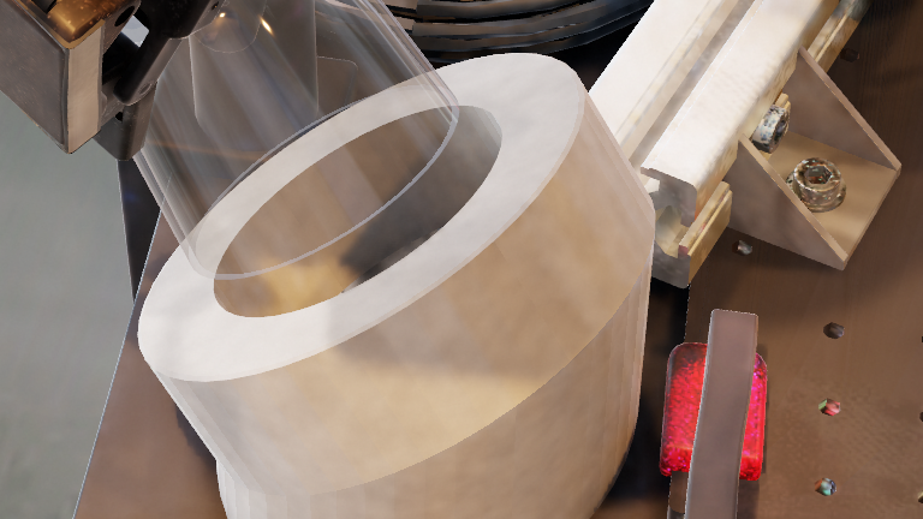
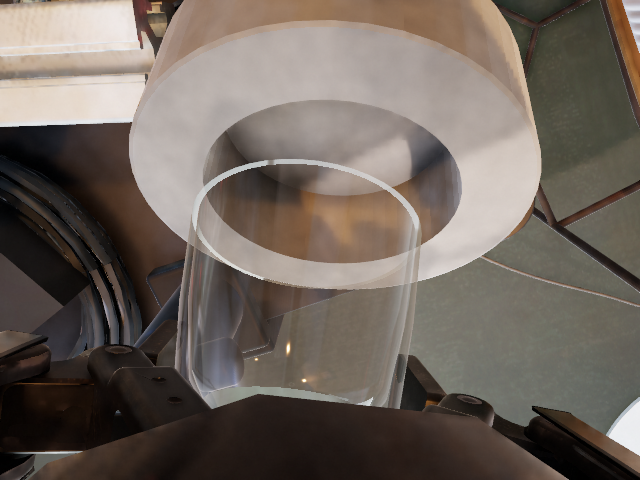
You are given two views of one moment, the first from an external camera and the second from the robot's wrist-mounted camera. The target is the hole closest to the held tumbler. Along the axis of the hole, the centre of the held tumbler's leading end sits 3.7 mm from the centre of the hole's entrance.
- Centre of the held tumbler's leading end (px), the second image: [306, 235]
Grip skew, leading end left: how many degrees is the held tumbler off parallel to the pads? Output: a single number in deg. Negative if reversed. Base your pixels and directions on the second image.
1
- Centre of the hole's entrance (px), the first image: [356, 208]
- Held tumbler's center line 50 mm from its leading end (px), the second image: [289, 380]
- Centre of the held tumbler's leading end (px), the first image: [322, 179]
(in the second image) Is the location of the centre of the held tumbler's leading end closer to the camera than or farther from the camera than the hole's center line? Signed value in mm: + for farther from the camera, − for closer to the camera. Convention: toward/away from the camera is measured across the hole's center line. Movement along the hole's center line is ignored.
17.1
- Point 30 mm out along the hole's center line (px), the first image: [291, 110]
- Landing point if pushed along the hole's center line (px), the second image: [306, 226]
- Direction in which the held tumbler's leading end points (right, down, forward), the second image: [0.08, -0.84, 0.54]
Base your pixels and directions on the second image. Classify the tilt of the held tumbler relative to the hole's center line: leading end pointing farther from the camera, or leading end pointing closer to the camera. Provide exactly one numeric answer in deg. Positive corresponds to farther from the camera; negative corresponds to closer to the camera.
0
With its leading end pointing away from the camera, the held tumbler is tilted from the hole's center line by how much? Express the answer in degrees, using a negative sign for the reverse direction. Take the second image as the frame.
0
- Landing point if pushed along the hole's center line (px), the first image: [330, 191]
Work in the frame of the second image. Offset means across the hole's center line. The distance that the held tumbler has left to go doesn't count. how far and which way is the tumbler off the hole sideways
6.9 mm left
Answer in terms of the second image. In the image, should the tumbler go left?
No
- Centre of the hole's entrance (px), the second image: [330, 198]
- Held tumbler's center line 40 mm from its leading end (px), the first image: [238, 49]
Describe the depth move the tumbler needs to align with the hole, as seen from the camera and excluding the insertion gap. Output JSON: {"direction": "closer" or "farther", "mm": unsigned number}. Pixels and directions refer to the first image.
{"direction": "closer", "mm": 18.2}
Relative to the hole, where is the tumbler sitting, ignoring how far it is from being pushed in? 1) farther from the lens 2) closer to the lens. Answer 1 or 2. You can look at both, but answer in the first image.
1
